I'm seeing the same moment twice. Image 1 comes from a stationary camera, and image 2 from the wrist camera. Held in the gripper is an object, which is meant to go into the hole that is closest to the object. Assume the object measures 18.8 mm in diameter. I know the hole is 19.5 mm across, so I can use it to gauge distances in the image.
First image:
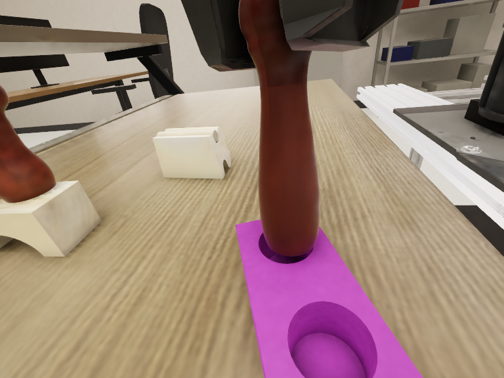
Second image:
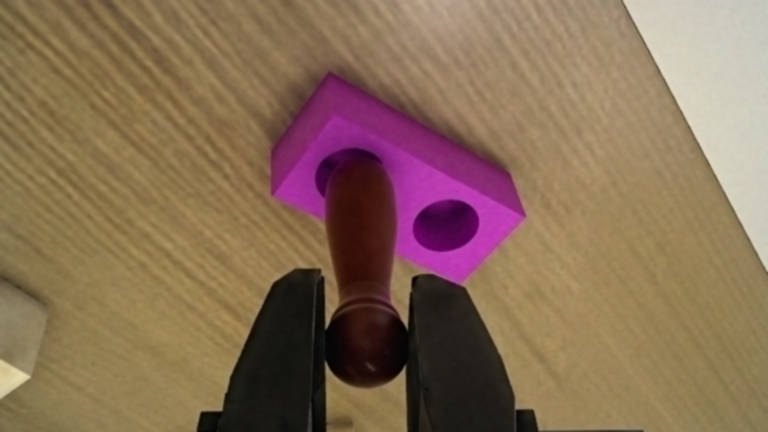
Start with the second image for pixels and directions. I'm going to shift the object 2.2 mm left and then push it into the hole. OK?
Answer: Not yet. Tilt the object's rear end 3° right and 4° away from the camera, pivoting on its leading end. Then make that move, and slide it straight in.
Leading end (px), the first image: x=290, y=240
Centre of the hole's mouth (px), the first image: x=285, y=241
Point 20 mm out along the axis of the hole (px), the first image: x=283, y=194
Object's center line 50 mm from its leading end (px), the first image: x=282, y=79
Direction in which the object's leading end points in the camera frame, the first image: [0.11, 0.89, 0.44]
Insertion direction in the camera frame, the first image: [0.11, 0.85, 0.52]
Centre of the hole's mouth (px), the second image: x=350, y=178
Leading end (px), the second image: x=359, y=182
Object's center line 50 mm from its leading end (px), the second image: x=364, y=303
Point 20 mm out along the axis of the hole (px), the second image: x=357, y=224
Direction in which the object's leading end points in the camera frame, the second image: [-0.05, -0.57, 0.82]
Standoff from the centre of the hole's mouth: 2.0 mm
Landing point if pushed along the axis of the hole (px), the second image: x=359, y=177
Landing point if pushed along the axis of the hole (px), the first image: x=290, y=244
